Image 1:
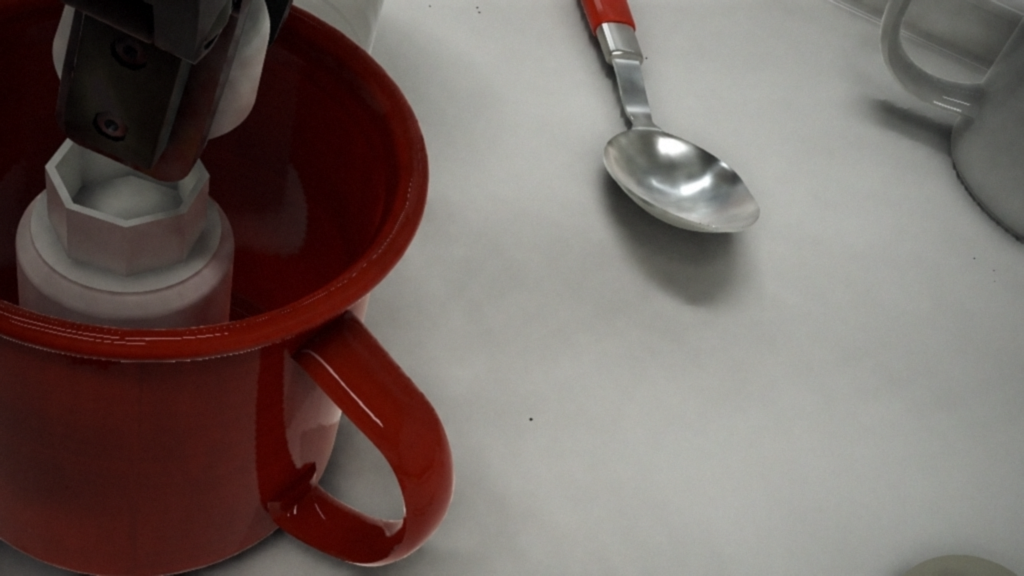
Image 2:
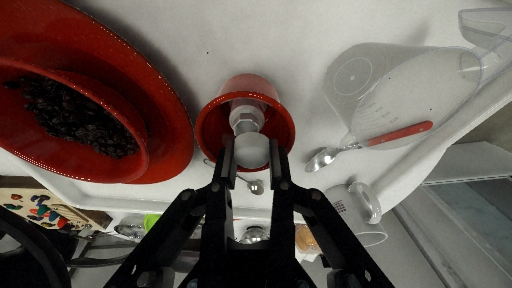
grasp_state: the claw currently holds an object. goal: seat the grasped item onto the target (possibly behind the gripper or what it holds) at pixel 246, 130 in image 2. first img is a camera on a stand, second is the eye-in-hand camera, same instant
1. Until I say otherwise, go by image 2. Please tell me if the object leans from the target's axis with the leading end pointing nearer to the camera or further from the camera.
nearer
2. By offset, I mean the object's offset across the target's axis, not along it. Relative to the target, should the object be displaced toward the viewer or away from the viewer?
Toward the viewer
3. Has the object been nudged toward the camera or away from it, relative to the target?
Away from it
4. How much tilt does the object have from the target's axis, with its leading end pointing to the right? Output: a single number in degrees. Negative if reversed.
0
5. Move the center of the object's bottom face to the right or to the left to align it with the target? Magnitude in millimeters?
left, 6 mm
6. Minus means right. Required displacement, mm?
6 mm
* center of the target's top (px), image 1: (129, 170)
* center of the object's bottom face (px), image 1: (158, 66)
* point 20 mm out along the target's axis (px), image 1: (130, 77)
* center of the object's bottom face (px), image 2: (252, 144)
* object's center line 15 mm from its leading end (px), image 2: (251, 159)
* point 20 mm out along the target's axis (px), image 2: (245, 143)
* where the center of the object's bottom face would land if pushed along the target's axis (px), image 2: (252, 132)
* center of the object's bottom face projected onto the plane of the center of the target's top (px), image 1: (155, 154)
